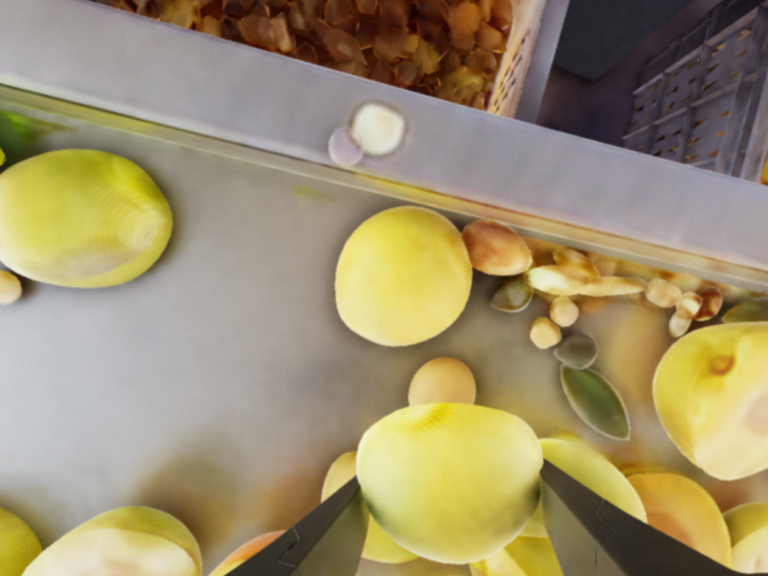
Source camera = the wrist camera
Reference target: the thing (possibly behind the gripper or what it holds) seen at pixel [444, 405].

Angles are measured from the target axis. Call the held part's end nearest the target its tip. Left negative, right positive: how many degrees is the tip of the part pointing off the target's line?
6°
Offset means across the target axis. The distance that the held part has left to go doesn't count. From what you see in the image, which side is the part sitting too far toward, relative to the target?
The left
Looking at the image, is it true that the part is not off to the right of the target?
Yes
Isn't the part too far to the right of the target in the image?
No
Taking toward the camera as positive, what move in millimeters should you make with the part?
7 mm
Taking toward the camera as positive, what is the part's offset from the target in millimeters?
-7 mm
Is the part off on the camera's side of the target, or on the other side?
the other side
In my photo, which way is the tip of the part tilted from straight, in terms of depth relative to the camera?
Toward the camera
